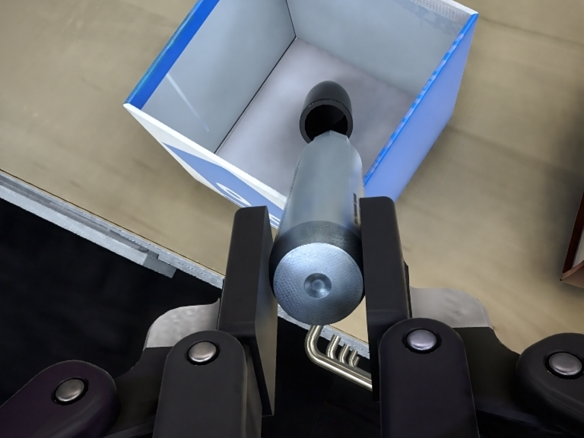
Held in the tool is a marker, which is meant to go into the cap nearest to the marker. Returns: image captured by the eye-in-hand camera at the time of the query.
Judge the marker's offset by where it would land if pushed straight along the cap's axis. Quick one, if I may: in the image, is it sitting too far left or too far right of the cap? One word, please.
right
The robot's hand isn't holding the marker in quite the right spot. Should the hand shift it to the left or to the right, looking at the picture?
It should shift it to the left.
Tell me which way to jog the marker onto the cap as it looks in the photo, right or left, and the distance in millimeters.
Left, 2.7 millimeters
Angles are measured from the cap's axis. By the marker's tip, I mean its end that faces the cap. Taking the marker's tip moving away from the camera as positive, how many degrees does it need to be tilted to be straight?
-6.1°
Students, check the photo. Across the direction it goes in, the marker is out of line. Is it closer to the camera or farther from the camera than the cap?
Closer
